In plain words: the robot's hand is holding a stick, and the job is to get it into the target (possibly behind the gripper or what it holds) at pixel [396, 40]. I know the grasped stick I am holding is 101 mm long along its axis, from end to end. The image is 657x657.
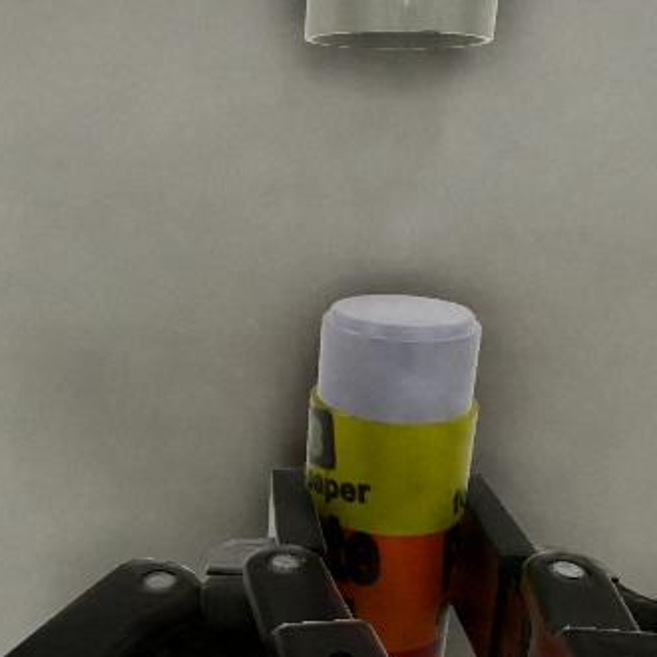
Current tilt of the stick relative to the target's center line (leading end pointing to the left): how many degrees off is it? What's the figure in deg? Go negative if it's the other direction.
0
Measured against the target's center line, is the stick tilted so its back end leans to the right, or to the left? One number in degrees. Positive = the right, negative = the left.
0
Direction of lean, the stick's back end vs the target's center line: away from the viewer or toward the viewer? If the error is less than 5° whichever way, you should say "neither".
neither
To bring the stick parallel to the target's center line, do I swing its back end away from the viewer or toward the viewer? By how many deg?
Toward, 2°
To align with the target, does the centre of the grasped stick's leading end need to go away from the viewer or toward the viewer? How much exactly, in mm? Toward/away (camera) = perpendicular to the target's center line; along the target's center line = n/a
Can't tell exactly from this view: probably between 2.0 mm toward and 12.0 mm away. A closer look or another angle would help.
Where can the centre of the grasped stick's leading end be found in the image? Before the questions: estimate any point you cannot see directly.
[401, 308]
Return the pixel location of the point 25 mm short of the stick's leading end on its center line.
[388, 443]
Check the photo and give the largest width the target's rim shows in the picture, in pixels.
175 px
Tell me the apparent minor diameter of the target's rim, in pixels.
17 px
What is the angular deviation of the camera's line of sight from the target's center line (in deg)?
85°
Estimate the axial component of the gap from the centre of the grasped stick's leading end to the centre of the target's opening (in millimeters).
42.2 mm
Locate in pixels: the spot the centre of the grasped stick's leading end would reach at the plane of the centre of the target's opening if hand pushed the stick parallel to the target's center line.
[430, 39]
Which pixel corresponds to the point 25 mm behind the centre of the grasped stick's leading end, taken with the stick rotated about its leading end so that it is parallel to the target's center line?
[387, 445]
